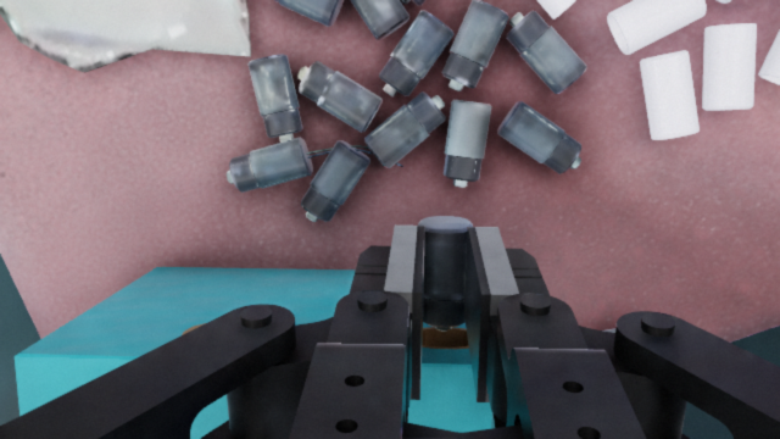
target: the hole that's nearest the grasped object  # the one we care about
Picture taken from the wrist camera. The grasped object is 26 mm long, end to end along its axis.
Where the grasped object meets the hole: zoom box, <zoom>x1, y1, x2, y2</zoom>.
<zoom>310, 170, 530, 390</zoom>
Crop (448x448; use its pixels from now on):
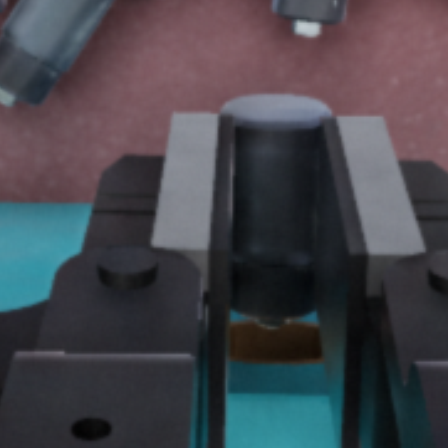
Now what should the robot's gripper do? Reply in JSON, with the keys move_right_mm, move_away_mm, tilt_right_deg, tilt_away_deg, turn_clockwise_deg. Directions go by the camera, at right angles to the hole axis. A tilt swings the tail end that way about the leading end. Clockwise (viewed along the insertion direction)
{"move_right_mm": 0.4, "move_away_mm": 0.4, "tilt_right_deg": 0, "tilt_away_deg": 9, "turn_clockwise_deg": 0}
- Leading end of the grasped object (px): (272, 321)
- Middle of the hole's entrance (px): (274, 341)
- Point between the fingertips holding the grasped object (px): (276, 222)
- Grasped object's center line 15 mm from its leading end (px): (274, 203)
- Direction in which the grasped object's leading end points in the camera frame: [0.01, 0.94, 0.33]
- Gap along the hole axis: 0.0025 m
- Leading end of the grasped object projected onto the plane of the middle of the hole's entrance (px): (271, 342)
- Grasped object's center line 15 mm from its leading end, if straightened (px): (273, 196)
